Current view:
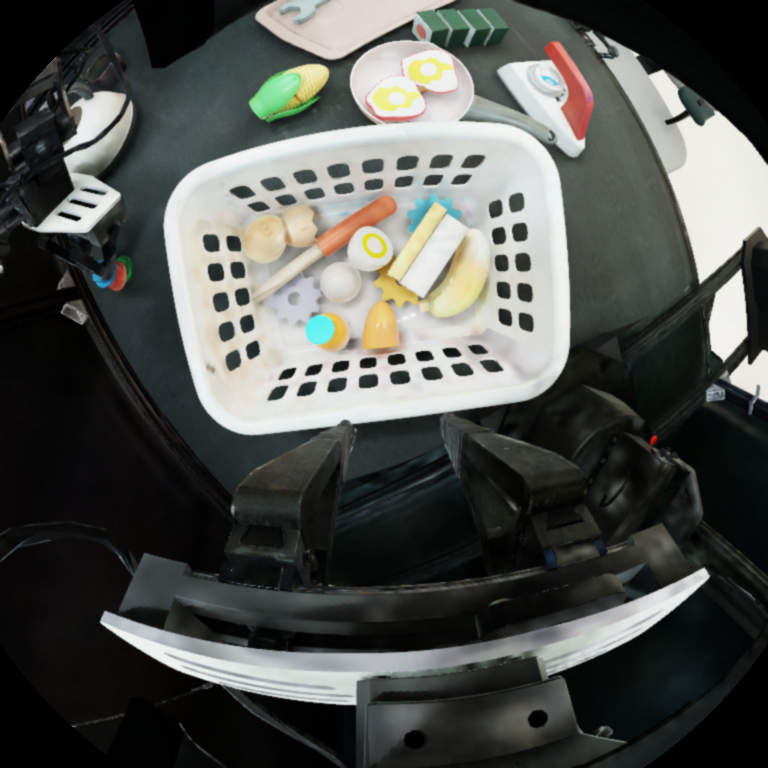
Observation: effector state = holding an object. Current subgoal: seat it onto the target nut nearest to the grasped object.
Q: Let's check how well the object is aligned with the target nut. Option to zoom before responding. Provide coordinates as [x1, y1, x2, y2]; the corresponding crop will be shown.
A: [50, 220, 150, 320]
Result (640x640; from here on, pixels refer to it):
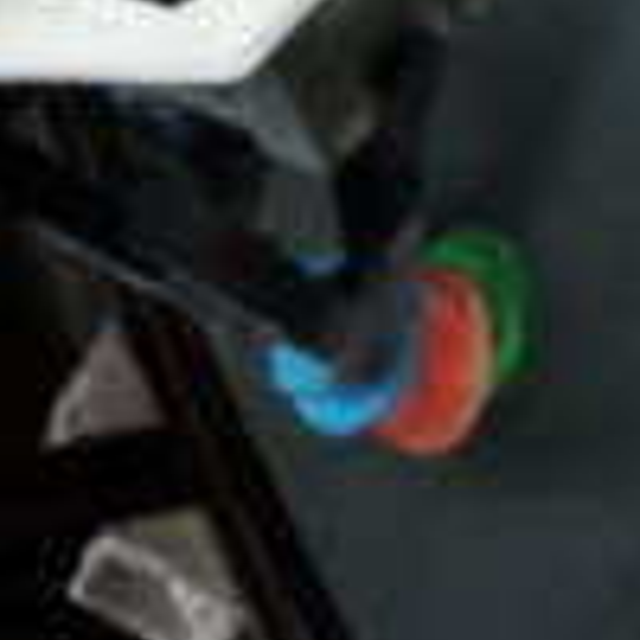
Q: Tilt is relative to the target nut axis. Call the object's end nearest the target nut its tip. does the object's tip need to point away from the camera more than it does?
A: no
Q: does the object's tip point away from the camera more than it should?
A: yes
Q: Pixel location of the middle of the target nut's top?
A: [385, 365]
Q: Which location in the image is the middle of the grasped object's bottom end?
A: [360, 337]
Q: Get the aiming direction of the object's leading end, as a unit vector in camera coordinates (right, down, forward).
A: [-0.14, -0.09, 0.99]
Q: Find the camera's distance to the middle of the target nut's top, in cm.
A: 41.1 cm
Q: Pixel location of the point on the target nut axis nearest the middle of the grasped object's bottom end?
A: [352, 369]
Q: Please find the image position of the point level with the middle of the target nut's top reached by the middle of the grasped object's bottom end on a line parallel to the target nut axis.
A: [393, 333]
